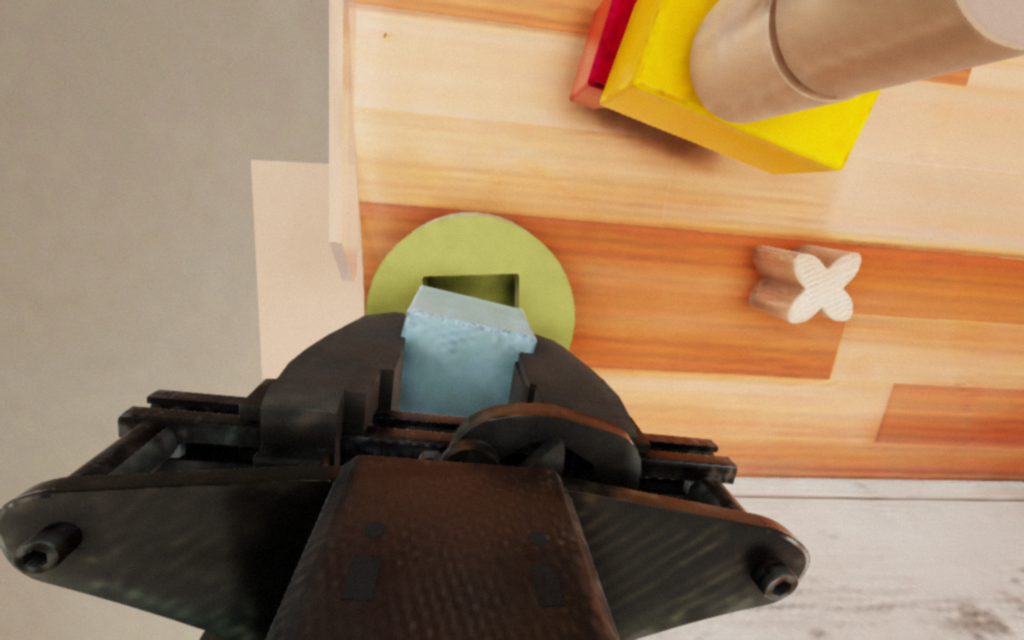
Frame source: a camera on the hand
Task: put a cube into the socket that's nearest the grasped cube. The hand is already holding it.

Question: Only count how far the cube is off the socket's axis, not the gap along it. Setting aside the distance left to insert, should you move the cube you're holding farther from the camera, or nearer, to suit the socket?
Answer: Farther

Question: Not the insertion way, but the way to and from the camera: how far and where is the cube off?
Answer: 0.9 mm too close to the camera

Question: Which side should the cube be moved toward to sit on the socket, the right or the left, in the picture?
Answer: right

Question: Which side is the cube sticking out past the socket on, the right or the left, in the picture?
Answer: left

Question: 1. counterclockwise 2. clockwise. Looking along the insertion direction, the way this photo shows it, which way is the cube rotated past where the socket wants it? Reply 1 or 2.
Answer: 2

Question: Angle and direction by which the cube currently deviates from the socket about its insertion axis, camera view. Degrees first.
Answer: 16° clockwise

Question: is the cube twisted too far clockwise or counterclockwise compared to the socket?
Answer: clockwise

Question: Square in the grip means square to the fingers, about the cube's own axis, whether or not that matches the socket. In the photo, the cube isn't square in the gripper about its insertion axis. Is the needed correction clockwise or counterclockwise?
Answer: Counterclockwise

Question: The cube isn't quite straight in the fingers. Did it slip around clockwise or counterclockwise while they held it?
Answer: It slipped around clockwise, 7 degrees.

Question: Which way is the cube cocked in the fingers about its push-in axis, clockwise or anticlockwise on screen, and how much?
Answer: clockwise, 7°
